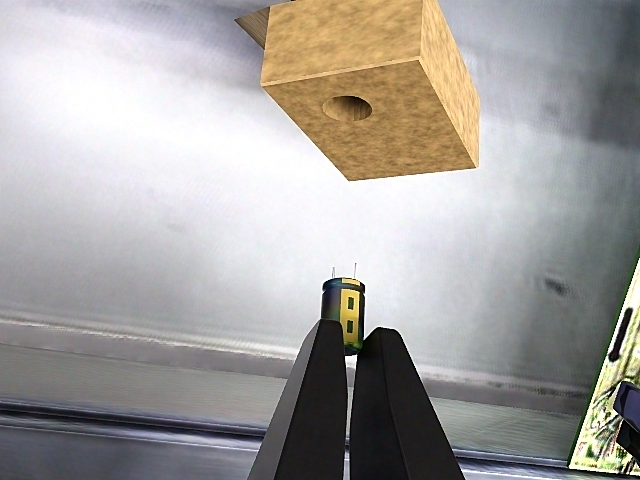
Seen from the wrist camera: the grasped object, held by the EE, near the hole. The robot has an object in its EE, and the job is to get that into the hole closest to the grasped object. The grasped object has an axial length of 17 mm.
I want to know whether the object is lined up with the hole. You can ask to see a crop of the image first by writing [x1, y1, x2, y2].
[200, 40, 520, 360]
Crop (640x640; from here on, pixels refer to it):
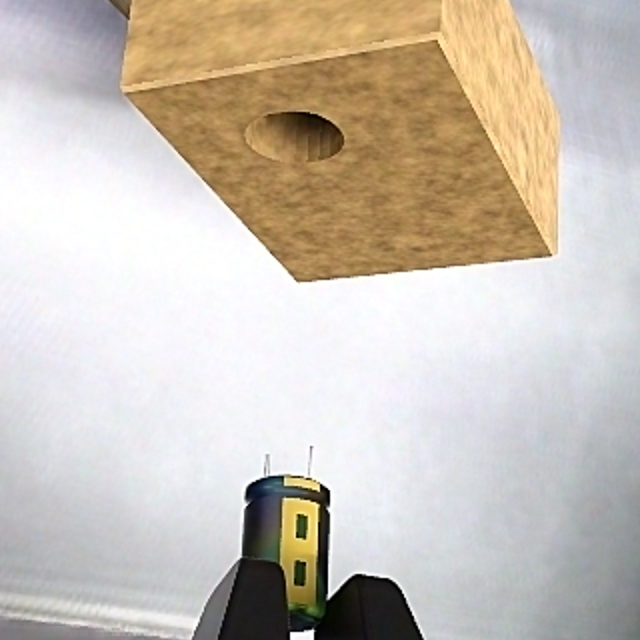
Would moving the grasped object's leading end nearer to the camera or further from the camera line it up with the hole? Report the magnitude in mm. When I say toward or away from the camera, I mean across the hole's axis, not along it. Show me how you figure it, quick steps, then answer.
Leading end at (289, 450), hole at (294, 137)
Gap along the axis ≈ 29.9 mm
Pushed straight in, it lands at (311, 179)
Its miss has a component of 40.5 px further from the camera
Scale that way ≈ 4.82 px/mm
Offset = 40.5 / 4.82 = 8.4 mm
So: nearer, 8.4 mm
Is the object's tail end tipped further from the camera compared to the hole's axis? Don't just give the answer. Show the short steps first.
If it were straight, the object would be seen about 72° from end-on
It's seen about 66° from end-on
Its tail end leans 72 - 66 = 6° nearer to the camera, so its leading end points further from the camera
So: no
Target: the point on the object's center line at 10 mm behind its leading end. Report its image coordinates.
(285, 546)
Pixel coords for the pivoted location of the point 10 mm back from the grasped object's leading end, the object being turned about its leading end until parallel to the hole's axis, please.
(282, 549)
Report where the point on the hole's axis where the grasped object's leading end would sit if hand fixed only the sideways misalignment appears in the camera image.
(270, 421)
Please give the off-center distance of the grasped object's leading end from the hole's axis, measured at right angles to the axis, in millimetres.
8.6 mm
